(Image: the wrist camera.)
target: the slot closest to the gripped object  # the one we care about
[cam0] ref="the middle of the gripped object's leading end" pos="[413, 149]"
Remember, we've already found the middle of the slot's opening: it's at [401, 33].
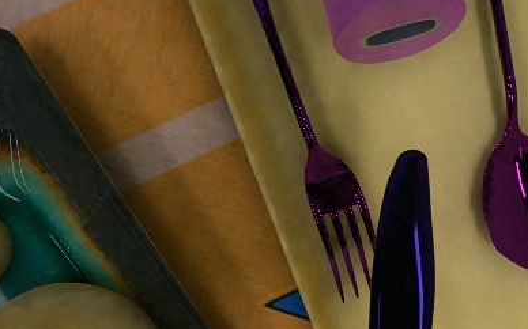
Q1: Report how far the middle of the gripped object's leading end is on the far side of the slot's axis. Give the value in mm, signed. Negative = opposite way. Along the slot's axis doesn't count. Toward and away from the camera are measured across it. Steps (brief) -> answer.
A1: Leading end at [413, 149], slot at [401, 33]
Gap along the axis ≈ 31.1 mm
Pushed straight in, it lands at [382, 35]
Its miss has a component of 3.1 px towards the camera
Scale that way ≈ 1.62 px/mm
Offset = 3.1 / 1.62 = 1.9 mm
Answer: -1.9

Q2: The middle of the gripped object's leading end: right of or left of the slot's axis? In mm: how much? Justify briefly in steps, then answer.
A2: Leading end at [413, 149], slot at [401, 33]
Gap along the axis ≈ 31.1 mm
Pushed straight in, it lands at [382, 35]
Its miss has a component of 18.5 px left
Scale that way ≈ 3.74 px/mm
Offset = 18.5 / 3.74 = 4.9 mm
Answer: 4.9 mm left

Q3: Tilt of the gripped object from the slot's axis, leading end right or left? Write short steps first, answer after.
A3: Leading end at [413, 149]
30 mm back along its center line: [405, 258]
If it were straight, that would be at [442, 254]
The difference has a component of 36.8 px left
At about 3.61 px/mm, that's 36.8 / 3.61 = 10.2 mm
Its rear end leans asin(10.2 / 30) = 20° that way, so its leading end points right
Answer: right

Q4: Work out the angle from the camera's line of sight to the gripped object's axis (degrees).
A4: 83

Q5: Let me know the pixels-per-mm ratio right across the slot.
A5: 3.7
